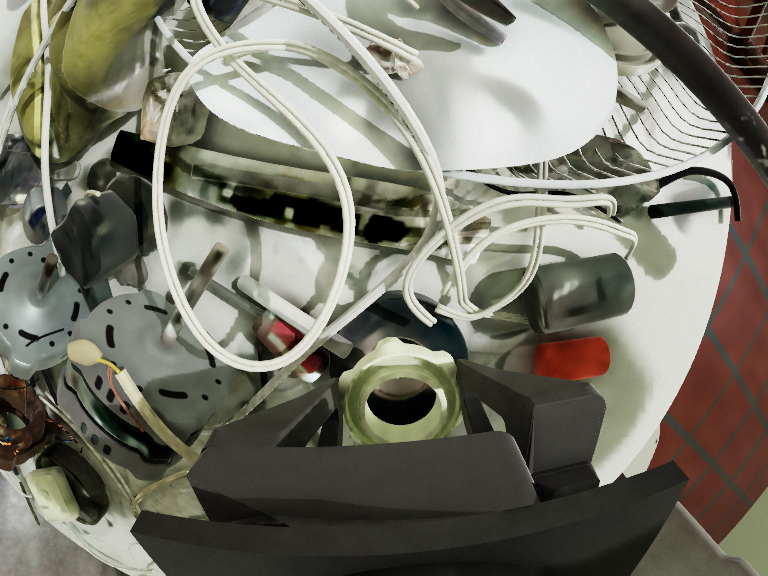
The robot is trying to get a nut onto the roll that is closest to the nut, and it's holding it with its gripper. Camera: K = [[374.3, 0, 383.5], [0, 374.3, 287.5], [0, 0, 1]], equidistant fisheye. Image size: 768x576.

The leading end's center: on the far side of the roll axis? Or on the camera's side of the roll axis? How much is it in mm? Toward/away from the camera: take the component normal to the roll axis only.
5.3 mm to the camera's side
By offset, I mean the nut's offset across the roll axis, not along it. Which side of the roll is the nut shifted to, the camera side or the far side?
The camera side, 5.3 mm.
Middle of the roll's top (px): (399, 367)
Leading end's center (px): (401, 395)
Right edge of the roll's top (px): (470, 360)
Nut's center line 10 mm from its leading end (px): (402, 406)
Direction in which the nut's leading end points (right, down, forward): [0.00, -0.20, 0.98]
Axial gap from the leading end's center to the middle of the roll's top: 42.8 mm
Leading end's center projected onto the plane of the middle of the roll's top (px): (398, 358)
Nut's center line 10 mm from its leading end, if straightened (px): (402, 406)
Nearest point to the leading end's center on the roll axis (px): (403, 405)
